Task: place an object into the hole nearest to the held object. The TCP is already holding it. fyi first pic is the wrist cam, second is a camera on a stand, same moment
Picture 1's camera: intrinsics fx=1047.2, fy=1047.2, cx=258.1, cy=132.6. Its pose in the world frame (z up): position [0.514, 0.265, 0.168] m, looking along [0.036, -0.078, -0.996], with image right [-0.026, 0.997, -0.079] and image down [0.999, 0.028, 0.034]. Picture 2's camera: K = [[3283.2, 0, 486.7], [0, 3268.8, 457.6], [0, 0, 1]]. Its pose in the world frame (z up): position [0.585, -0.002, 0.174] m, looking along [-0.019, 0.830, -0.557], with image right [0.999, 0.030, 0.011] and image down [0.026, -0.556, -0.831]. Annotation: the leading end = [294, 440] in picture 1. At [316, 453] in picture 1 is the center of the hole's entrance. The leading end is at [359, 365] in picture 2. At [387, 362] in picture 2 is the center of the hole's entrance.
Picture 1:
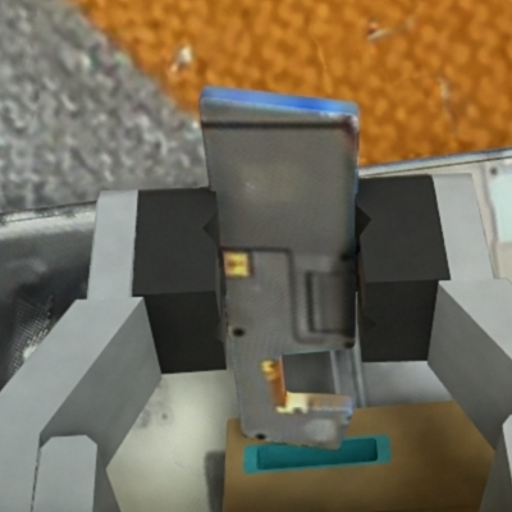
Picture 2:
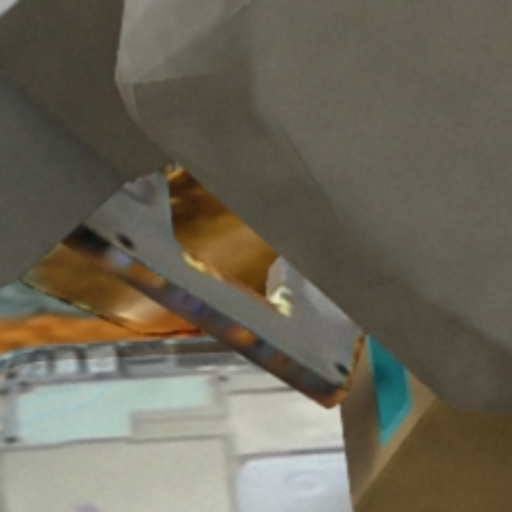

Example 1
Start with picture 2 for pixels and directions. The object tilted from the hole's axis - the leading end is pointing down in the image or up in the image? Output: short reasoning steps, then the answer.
Leading end at [359, 365]
20 mm back along its center line: [185, 251]
If it were straight, that would be at [174, 275]
The difference has a component of 26.4 px up in the image
At about 10.83 px/mm, that's 26.4 / 10.83 = 2.4 mm
Its back end leans asin(2.4 / 20) = 7° that way, so its leading end points down in the image
So: down

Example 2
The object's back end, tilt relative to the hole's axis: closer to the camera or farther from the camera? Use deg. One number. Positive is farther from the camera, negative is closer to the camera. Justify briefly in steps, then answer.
If it were straight, the object would be seen about 70° from end-on
It's seen about 73° from end-on
Its back end leans 73 - 70 = 3° farther from the camera, so its leading end points closer to the camera
So: 3

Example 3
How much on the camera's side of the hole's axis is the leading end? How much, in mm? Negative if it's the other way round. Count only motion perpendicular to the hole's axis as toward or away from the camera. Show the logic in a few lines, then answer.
Picture 2: leading end at [359, 365], hole at [387, 362]
Picture 1: leading end at [294, 440], hole at [316, 453]
Let g be the gap along the axis, d the offset away from picture 2's camera, and s the offset downward in picture 2
s ≈ 1.4 mm
In picture 2 it looks 2.3 mm out along the axis: 0.94 g + 0.34 d = 2.3
In picture 1 it looks -3.0 mm across the axis (right is positive): 0.93 d - 0.36 s = -3.0
Solving: g = 3.4 mm, d = -2.7 mm
So: 2.7

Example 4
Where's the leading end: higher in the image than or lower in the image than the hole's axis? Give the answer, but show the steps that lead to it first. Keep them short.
Leading end at [359, 365], hole at [387, 362]
Gap along the axis ≈ 3.4 mm
Pushed straight in, it lands at [389, 380]
Its miss has a component of 15.0 px down in the image
Scale that way ≈ 10.49 px/mm
Offset = 15.0 / 10.49 = 1.4 mm
So: lower

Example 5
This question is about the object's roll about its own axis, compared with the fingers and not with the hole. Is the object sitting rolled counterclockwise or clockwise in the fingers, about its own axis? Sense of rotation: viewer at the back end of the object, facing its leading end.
clockwise

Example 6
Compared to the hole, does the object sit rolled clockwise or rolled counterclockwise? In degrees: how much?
clockwise, 5°

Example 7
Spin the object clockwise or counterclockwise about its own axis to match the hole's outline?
counterclockwise
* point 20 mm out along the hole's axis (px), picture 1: [301, 364]
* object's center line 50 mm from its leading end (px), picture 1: [287, 202]
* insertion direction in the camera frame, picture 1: [0.14, 0.82, 0.56]
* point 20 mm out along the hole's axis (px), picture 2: [206, 274]
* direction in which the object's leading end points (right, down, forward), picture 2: [0.79, 0.52, 0.33]
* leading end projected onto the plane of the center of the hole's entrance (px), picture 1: [297, 454]

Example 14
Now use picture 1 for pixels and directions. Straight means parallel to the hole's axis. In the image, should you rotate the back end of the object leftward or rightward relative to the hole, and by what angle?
Leftward, 5°

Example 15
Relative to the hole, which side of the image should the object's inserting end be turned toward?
Right

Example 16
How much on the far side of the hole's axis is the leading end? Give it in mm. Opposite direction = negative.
0.4

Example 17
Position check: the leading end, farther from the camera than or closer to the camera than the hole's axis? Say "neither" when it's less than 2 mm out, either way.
neither
